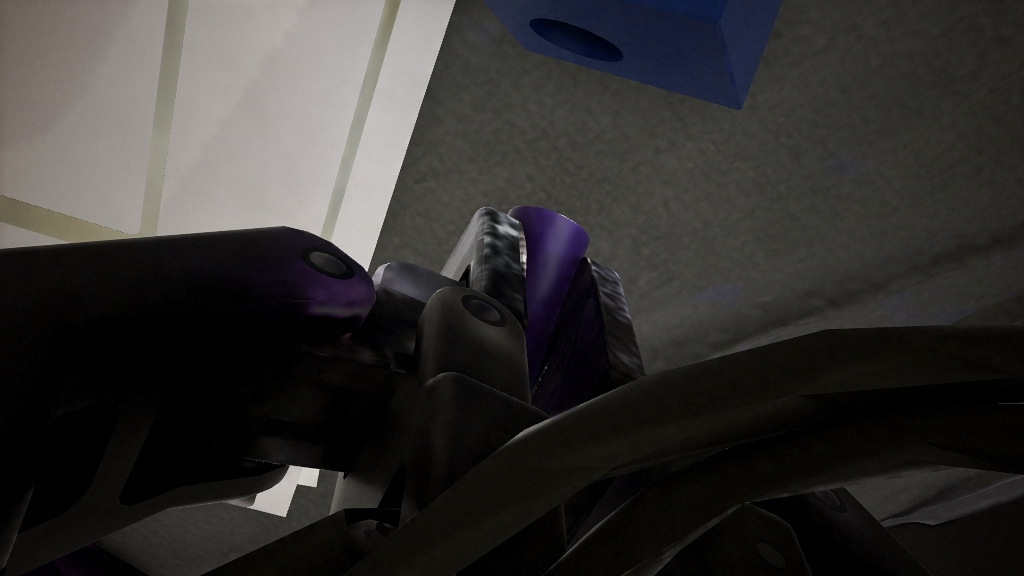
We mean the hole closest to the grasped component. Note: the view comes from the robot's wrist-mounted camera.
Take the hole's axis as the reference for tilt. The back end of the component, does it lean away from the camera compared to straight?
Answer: No

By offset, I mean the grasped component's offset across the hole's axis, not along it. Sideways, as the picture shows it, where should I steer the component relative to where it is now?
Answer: Further left

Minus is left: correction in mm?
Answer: -6.7 mm

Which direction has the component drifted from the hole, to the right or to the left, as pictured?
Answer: It has drifted to the right.

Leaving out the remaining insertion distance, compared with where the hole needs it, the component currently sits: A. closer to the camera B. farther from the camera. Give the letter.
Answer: A

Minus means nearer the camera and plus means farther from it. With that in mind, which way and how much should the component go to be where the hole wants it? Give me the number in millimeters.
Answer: +1.6 mm

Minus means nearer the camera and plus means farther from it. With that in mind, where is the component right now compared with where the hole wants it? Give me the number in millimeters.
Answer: -1.6 mm
